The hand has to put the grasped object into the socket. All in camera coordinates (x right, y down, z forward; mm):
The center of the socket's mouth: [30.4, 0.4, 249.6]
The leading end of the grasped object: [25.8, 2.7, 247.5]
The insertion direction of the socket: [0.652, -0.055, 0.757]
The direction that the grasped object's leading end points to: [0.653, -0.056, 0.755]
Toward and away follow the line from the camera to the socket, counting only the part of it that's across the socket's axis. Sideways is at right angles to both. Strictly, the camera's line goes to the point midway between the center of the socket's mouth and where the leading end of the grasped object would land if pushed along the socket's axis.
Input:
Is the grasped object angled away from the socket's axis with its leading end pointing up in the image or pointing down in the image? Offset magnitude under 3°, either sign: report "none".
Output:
none
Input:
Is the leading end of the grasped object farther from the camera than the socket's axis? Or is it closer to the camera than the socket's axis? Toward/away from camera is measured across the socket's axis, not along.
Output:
farther
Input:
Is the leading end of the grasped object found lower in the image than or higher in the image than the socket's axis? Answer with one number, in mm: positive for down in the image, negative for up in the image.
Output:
+1.8
